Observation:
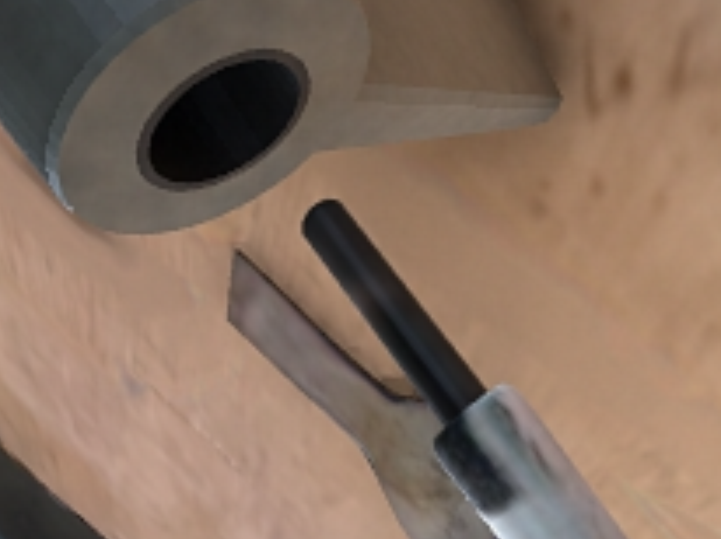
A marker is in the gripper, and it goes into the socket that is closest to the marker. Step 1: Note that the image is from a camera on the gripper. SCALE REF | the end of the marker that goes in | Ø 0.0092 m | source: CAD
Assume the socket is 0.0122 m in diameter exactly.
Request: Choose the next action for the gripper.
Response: Swing the marker's back end 4° left and 3° to the far side, pivoting on its leading end. Shift the marker 2.0 mm left and 2.0 mm to the near side. Then slide it straight in.
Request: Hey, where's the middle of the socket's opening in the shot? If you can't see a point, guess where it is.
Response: [227, 126]
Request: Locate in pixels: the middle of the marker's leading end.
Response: [317, 212]
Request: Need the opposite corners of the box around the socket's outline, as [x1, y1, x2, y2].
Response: [148, 60, 299, 183]
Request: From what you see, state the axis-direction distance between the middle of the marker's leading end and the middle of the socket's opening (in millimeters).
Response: 6.8 mm
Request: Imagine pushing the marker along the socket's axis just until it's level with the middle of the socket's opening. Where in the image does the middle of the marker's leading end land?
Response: [258, 122]
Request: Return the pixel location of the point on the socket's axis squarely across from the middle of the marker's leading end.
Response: [289, 218]
